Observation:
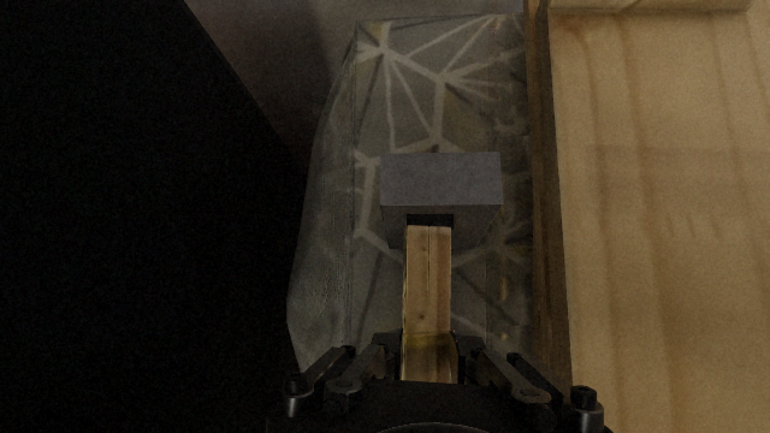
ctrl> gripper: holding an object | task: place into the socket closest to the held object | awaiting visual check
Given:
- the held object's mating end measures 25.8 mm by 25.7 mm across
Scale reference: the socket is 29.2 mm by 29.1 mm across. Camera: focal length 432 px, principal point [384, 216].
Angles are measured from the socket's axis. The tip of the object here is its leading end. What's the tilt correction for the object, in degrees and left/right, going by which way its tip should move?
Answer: 2° left

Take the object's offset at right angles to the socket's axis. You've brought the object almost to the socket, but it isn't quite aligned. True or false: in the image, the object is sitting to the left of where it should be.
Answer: True

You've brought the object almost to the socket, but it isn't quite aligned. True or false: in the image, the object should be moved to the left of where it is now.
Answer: False

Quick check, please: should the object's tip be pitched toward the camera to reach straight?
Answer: No
